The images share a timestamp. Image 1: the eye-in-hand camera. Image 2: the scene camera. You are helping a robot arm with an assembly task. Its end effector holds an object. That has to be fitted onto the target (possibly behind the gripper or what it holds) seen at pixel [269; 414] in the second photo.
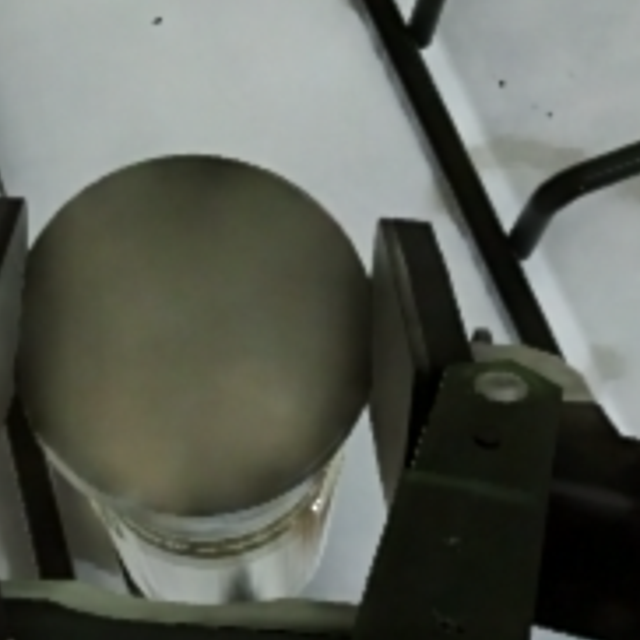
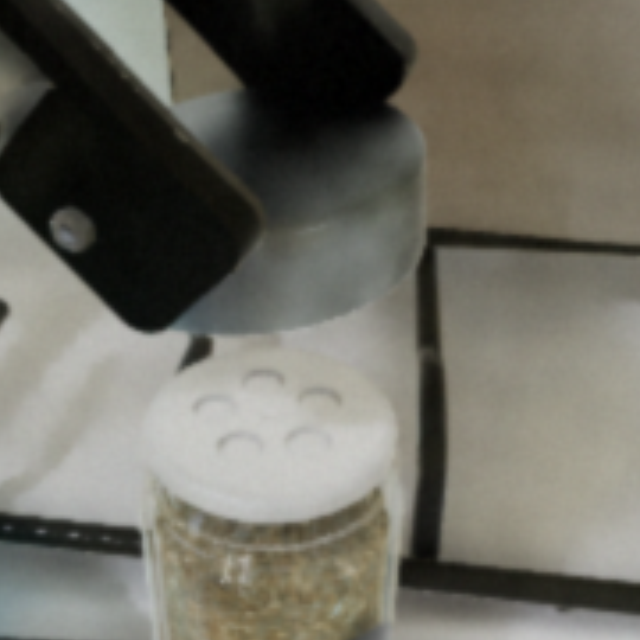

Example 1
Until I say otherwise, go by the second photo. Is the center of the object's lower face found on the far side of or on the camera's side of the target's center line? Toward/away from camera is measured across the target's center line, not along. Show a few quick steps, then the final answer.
The second photo: leading end at (259, 242), target at (269, 414)
The first photo: leading end at (191, 352), target at (204, 402)
Let g be the gap along the axis, d the offset away from the second photo's camera, and s the offset to the right in the second photo
s ≈ -1.1 mm
In the second photo it looks 23.6 mm out along the axis: 0.78 g + 0.62 d = 23.6
In the first photo it looks -0.8 mm across the axis (right is positive): -0.96 d - 0.27 s = -0.8
Solving: g = 29.3 mm, d = 1.1 mm
Answer: Far side
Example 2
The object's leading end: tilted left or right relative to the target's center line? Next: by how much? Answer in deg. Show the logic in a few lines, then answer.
Leading end at (259, 242)
10 mm back along its center line: (251, 176)
If it were straight, that would be at (257, 174)
The difference has a component of 6.7 px left
At about 7.6 px/mm, that's 6.7 / 7.6 = 0.9 mm
Its top leans asin(0.9 / 10) = 5° that way, so its leading end points right
Answer: 5° right
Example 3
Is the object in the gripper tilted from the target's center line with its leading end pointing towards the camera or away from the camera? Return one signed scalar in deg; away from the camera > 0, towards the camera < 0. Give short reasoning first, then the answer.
If it were straight, the object would be seen about 62° from end-on
It's seen about 60° from end-on
Its top leans 62 - 60 = 2° towards the camera, so its leading end points away from the camera
Answer: 2
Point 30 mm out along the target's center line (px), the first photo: (195, 339)
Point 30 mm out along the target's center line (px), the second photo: (267, 241)
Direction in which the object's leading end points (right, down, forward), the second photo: [0.13, 0.81, 0.57]
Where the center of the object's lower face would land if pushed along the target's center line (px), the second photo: (261, 409)
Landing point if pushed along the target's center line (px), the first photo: (200, 412)
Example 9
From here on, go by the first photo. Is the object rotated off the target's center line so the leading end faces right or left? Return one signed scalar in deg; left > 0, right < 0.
4
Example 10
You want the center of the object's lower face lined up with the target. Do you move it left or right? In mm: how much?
0.8 mm right
